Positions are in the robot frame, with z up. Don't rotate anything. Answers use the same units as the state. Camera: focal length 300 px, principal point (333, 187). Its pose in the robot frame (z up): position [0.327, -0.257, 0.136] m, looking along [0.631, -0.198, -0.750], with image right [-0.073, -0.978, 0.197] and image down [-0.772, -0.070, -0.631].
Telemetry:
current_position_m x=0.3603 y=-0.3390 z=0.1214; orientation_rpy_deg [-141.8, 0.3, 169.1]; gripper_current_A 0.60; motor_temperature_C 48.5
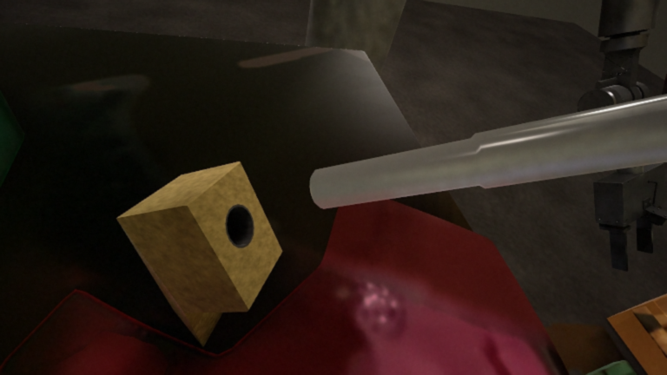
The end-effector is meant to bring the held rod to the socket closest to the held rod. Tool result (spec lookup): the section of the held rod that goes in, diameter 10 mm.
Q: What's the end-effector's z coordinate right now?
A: 0.1214 m
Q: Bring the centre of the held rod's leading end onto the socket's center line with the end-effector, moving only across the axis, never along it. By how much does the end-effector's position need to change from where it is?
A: x=-0.0065 y=0.0001 z=-0.0017
